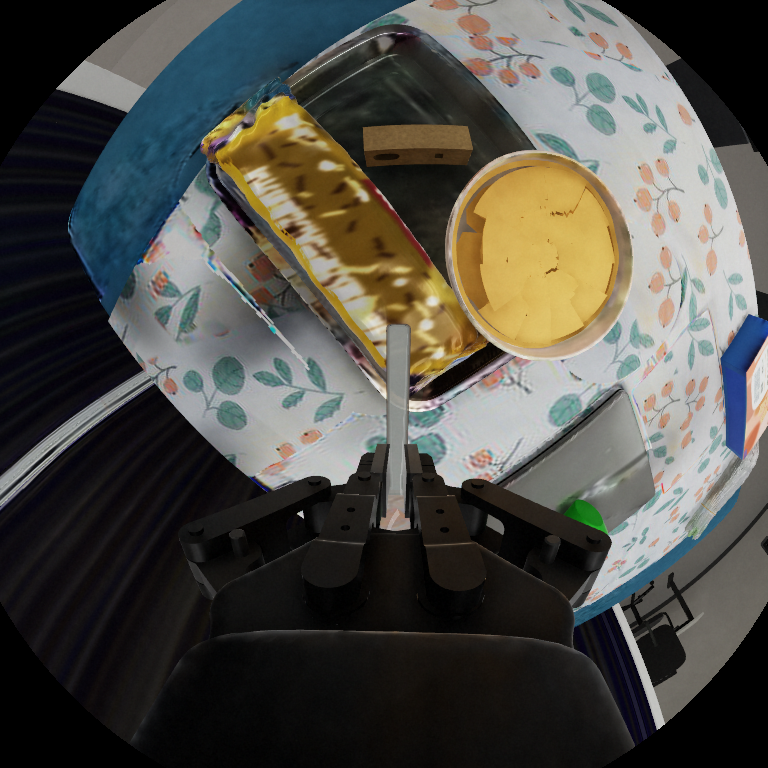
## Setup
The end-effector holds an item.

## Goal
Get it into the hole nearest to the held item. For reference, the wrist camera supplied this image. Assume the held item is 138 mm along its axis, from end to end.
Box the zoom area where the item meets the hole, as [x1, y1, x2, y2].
[210, 70, 590, 450]
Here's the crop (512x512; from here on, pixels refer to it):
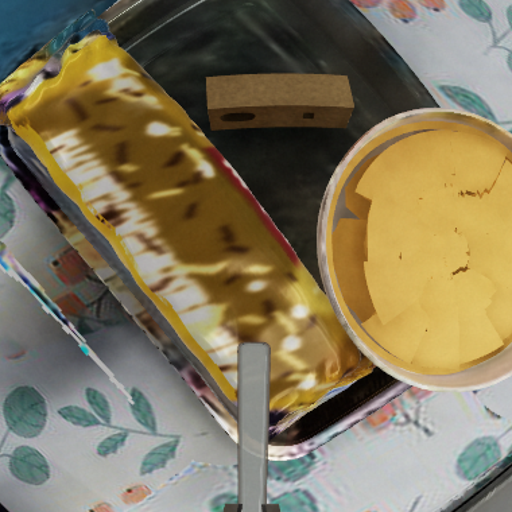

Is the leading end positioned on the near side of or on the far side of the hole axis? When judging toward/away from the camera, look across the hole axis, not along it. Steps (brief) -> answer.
Leading end at [254, 341], hole at [237, 117]
Gap along the axis ≈ 100.6 mm
Pushed straight in, it lands at [237, 110]
Its miss has a component of 7.1 px to the near side
Scale that way ≈ 1.3 px/mm
Offset = 7.1 / 1.3 = 5.5 mm
Answer: near side

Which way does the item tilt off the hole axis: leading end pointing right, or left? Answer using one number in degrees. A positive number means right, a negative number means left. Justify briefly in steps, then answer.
Leading end at [254, 341]
50 mm back along its center line: [252, 478]
If it were straight, that would be at [261, 477]
The difference has a component of 8.7 px left
At about 2.7 px/mm, that's 8.7 / 2.7 = 3.2 mm
Its tail end leans asin(3.2 / 50) = 4° that way, so its leading end points right
Answer: +4
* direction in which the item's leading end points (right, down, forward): [0.01, -1.00, -0.10]
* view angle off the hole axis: 54°
